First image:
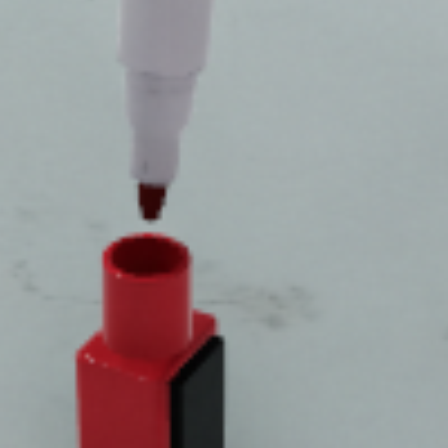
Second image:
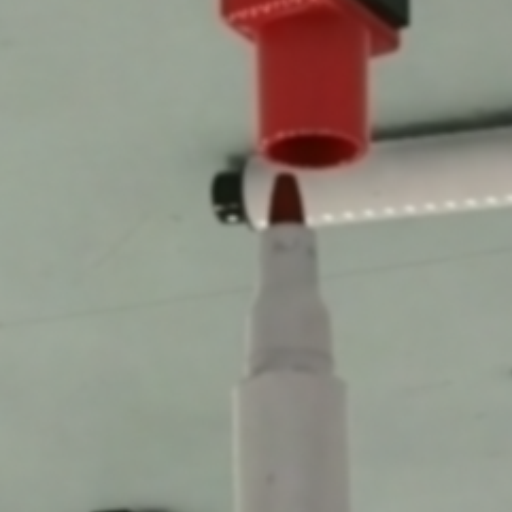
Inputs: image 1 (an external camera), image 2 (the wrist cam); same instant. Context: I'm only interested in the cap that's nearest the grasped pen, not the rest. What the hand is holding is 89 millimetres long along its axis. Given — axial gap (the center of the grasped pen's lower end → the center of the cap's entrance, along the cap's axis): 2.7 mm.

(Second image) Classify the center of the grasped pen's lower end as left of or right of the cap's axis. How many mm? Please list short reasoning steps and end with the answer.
Leading end at x=285, y=174, cap at x=313, y=151
Gap along the axis ≈ 2.7 mm
Pushed straight in, it lands at x=284, y=143
Its miss has a component of 28.3 px left
Scale that way ≈ 12.27 px/mm
Offset = 28.3 / 12.27 = 2.3 mm
=> left, 2.3 mm
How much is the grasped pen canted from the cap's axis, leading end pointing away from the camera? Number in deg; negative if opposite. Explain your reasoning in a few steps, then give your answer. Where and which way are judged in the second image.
If it were straight, the grasped pen would be seen about 69° from end-on
It's seen about 65° from end-on
Its back end leans 69 - 65 = 4° towards the camera, so its leading end points away from the camera
=> 4
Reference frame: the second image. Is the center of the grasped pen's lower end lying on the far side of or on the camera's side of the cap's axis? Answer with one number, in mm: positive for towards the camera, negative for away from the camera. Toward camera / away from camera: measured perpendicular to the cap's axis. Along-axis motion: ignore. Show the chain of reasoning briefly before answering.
The second image: leading end at x=285, y=174, cap at x=313, y=151
The first image: leading end at x=149, y=219, cap at x=146, y=256
Let g be the gap along the axis, d the offset away from the second image's camera, and s the offset to the right in the second image
s ≈ -2.3 mm
In the second image it looks 1.8 mm out along the axis: 0.93 g + 0.36 d = 1.8
In the first image it looks 0.4 mm across the axis (right is positive): -0.87 d + 0.5 s = 0.4
Solving: g = 2.6 mm, d = -1.8 mm
=> 1.8
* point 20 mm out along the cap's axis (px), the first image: x=143, y=81
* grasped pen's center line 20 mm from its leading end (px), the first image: x=163, y=41
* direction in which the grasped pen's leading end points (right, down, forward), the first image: [-0.10, 0.85, 0.52]
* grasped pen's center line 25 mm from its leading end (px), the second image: x=293, y=471
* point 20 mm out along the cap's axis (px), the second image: x=316, y=389
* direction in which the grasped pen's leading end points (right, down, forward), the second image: [-0.03, -0.97, 0.22]
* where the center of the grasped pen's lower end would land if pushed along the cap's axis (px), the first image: x=150, y=241
